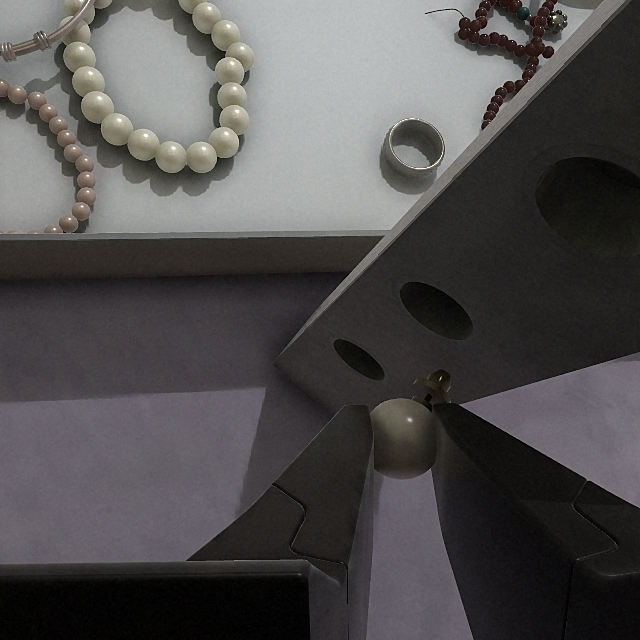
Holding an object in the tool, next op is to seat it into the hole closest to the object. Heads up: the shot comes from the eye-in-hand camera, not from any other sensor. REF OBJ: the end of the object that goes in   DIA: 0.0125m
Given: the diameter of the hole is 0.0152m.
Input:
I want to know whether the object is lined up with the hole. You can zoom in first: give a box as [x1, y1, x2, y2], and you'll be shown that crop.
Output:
[300, 250, 610, 560]
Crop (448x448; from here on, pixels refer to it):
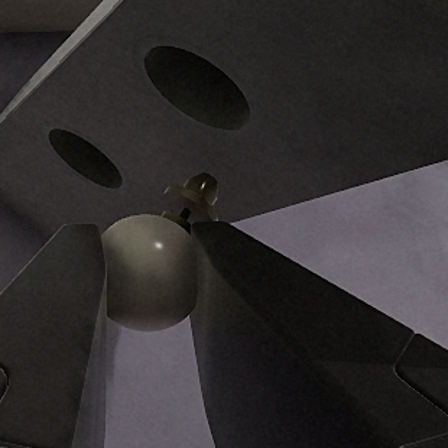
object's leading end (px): (210, 177)
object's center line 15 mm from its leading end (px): (141, 279)
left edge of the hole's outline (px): (145, 54)
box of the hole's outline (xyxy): [144, 45, 250, 129]
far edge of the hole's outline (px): (181, 111)
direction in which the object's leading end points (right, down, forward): [0.58, -0.73, 0.35]
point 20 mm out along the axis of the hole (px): (105, 213)
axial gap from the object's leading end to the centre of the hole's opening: 9.5 mm
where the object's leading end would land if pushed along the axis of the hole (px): (251, 117)
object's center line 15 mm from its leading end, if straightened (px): (140, 279)

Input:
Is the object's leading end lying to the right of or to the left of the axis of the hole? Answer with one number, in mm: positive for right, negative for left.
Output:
7.5

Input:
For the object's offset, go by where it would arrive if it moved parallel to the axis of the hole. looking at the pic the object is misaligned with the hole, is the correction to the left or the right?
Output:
to the left

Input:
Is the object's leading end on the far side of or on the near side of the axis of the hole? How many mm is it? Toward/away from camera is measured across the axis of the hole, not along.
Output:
1.8 mm to the near side

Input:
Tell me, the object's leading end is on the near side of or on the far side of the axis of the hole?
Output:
near side
